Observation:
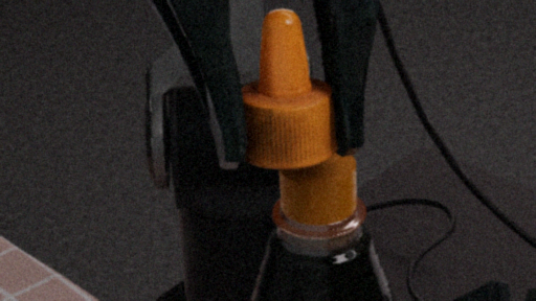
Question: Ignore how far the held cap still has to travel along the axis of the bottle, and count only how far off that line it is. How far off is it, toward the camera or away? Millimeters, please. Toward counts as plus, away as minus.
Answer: +10.7 mm
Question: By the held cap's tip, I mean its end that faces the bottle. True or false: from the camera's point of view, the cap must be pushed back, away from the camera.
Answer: True
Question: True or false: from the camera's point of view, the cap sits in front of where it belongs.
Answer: True
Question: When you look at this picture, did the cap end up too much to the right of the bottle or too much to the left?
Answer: left
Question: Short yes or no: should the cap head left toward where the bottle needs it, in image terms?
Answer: No
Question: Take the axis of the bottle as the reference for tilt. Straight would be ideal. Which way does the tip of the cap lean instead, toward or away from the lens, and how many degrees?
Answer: Toward the lens, 7°
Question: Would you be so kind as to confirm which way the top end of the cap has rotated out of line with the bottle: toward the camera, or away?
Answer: Away
